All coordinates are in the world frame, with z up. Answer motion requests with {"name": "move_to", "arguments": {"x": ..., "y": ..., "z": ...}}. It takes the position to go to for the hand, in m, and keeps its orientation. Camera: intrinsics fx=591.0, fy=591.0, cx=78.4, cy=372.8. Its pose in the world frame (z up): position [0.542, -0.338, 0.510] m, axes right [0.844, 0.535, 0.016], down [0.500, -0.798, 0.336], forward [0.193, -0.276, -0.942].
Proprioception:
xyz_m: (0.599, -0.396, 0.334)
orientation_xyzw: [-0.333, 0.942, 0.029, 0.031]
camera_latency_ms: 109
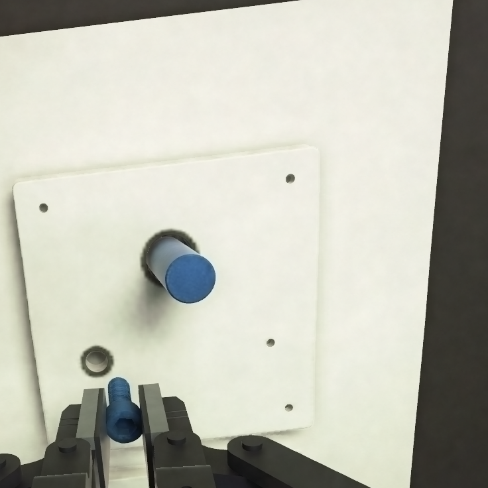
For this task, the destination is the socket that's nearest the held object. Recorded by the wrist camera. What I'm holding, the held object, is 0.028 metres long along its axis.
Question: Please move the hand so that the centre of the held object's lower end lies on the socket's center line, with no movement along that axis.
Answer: {"name": "move_to", "arguments": {"x": 0.592, "y": -0.398, "z": 0.334}}
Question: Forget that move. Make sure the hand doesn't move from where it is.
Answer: {"name": "move_to", "arguments": {"x": 0.599, "y": -0.396, "z": 0.334}}
